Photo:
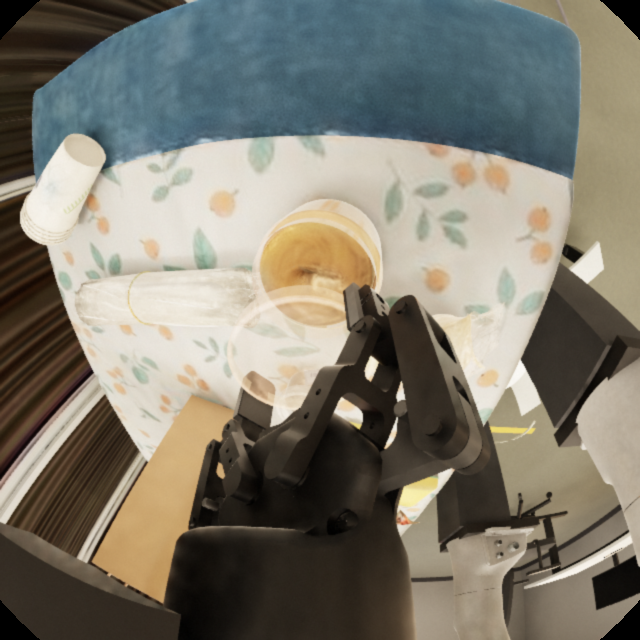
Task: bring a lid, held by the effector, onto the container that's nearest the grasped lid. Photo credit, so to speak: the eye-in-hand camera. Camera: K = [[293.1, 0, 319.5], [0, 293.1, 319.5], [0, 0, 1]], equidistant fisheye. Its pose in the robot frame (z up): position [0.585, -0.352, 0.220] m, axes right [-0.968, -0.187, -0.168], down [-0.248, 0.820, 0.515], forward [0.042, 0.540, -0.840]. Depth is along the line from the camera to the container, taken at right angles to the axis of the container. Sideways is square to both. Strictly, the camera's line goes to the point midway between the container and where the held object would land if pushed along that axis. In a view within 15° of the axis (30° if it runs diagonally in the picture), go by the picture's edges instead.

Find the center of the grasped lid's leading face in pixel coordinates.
(302, 350)

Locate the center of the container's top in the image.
(314, 277)

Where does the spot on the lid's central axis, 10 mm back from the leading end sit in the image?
(302, 362)

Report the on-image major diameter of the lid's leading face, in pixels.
144 px

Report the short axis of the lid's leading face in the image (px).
113 px

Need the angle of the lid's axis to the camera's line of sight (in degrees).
39°

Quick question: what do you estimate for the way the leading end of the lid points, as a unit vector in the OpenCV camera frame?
[-0.05, -0.54, 0.84]

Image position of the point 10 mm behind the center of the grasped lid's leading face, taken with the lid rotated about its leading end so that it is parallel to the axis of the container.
(298, 361)

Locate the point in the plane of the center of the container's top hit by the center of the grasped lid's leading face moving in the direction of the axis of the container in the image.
(314, 319)

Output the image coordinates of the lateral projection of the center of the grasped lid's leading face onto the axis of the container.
(301, 303)

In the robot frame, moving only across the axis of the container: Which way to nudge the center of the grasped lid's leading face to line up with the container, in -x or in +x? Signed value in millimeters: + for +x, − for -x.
+5.3

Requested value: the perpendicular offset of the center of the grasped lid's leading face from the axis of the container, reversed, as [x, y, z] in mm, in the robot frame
[5.3, -29.7, 0.0]

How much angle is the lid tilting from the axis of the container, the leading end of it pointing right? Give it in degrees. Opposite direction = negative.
-13

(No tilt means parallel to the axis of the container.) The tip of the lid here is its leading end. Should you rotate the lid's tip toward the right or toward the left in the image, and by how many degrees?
Toward the right, 13°

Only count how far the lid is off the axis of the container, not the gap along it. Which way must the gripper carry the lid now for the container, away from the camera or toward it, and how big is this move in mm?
Toward the camera, 28.5 mm.

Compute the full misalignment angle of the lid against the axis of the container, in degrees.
13°
